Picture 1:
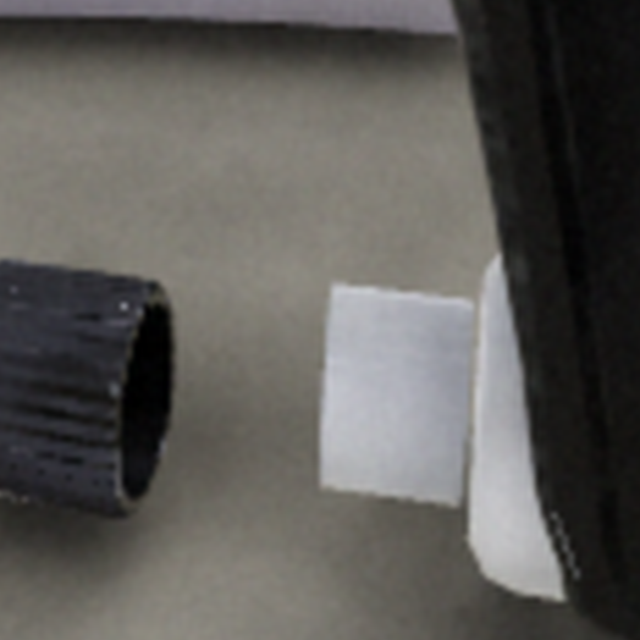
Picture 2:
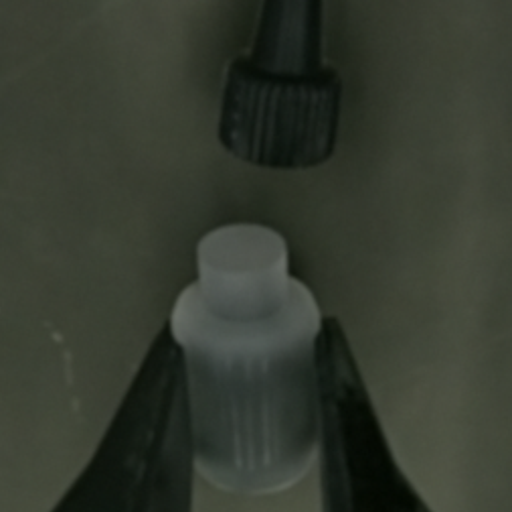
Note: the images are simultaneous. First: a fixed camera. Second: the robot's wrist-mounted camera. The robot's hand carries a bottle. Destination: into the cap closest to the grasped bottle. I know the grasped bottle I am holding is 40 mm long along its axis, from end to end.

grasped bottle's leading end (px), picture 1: (329, 386)
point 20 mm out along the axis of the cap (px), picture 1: (455, 467)
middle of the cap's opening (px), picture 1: (146, 401)
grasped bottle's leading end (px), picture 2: (241, 247)
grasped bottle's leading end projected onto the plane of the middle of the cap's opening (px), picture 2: (250, 165)
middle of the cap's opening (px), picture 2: (276, 144)
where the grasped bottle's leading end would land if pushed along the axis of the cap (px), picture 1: (126, 346)

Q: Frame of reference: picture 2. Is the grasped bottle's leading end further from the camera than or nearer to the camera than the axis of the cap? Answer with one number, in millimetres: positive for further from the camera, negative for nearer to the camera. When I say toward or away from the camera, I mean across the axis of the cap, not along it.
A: -7.0

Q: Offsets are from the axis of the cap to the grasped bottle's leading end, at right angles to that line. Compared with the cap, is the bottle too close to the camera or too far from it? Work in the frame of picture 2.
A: Too close

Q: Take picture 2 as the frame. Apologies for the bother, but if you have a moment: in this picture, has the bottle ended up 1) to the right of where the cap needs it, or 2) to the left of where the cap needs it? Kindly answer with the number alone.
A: 2

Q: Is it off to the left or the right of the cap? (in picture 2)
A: left
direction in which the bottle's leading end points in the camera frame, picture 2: [-0.03, -0.91, -0.40]
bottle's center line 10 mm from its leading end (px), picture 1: (496, 408)
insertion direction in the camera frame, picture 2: [0.11, -0.91, -0.39]
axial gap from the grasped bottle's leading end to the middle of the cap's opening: 12.5 mm
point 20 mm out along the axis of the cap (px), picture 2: (260, 266)

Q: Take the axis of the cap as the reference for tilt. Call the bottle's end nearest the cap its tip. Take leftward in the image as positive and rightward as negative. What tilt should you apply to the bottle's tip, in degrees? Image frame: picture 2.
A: -8°

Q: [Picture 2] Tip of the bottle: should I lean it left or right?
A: Right.
